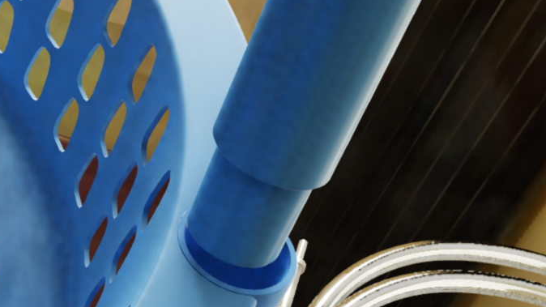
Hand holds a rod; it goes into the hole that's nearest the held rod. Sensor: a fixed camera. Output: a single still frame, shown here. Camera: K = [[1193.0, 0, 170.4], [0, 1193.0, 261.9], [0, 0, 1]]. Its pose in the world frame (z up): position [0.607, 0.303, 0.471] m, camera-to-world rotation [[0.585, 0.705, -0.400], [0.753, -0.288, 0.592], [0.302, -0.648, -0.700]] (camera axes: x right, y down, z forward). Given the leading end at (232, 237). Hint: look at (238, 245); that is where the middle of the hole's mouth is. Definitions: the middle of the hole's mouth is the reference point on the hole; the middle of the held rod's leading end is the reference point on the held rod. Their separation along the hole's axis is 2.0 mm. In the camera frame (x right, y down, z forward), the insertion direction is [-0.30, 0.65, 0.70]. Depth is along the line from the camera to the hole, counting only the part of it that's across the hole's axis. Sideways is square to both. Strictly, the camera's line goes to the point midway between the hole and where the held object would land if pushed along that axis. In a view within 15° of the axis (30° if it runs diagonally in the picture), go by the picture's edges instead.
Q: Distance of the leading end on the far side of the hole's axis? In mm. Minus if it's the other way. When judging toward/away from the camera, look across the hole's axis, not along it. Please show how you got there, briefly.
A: Leading end at (232, 237), hole at (238, 245)
Gap along the axis ≈ 2.0 mm
Pushed straight in, it lands at (228, 244)
Its miss has a component of 3.3 px nearer to the camera
Scale that way ≈ 3.83 px/mm
Offset = 3.3 / 3.83 = 0.9 mm
Final answer: -0.9
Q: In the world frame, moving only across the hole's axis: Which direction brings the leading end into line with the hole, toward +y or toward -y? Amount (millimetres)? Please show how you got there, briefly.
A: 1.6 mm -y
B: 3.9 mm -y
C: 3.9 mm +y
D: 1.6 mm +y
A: Move to the right ≈ 1.6 mm, along [0.86, 0.51, 0.00]
Move further from the camera ≈ 0.9 mm, along [-0.51, 0.86, 0.00]
y: 1.6 × 0.51 + 0.9 × 0.86 = 1.6 mm
Final answer: D
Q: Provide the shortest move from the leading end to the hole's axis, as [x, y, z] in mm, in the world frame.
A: [0.9, 1.6, 0.0]
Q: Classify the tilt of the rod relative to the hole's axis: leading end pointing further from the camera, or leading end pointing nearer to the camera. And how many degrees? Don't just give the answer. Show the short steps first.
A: Leading end at (232, 237)
30 mm back along its center line: (299, 92)
If it were straight, that would be at (296, 110)
The difference has a component of 19.3 px further from the camera
At about 3.66 px/mm, that's 19.3 / 3.66 = 5.3 mm
Its back end leans asin(5.3 / 30) = 10° that way, so its leading end points nearer to the camera
Final answer: 10 degrees nearer
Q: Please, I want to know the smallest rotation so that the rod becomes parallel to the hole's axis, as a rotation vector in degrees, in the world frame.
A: [8, 7, 0]
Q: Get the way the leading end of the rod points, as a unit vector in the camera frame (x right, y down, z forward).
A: [-0.33, 0.76, 0.56]
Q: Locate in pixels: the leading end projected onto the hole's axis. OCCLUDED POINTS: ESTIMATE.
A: (241, 238)
